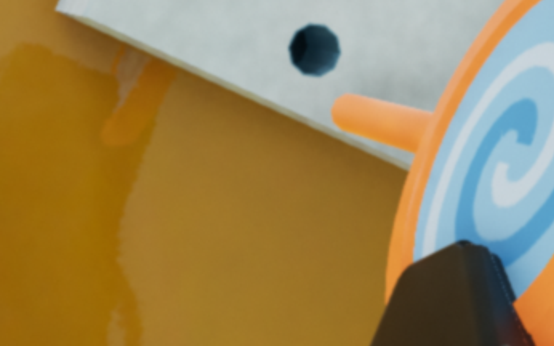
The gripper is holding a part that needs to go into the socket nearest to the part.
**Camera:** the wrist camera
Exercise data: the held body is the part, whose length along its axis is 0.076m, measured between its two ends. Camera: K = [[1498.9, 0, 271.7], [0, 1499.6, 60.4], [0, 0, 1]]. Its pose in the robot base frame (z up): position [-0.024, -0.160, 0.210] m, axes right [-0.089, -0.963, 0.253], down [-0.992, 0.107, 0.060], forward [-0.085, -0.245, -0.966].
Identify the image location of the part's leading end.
(346, 111)
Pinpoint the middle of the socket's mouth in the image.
(314, 50)
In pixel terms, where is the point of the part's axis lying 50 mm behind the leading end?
(515, 158)
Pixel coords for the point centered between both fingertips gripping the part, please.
(538, 253)
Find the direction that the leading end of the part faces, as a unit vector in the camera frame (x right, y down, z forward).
[-0.25, -0.05, 0.97]
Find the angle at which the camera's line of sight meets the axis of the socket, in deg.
17 degrees
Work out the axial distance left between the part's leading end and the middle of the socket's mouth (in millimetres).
9.8 mm
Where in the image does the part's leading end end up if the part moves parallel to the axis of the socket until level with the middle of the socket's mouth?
(323, 104)
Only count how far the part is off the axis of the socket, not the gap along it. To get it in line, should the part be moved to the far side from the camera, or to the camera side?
To the camera side, 2.8 mm.
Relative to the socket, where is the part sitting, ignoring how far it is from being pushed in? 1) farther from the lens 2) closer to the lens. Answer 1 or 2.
1
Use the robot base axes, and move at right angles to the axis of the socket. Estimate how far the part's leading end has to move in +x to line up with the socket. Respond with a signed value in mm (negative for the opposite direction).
6.9
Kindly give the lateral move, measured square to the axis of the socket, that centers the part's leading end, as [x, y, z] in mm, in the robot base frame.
[6.9, 0.5, 0.0]
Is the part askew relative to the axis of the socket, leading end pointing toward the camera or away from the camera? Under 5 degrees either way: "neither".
neither
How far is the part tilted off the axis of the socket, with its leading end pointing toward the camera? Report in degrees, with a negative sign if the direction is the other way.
0
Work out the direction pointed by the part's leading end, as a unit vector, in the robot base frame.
[-0.01, 0.00, -1.00]
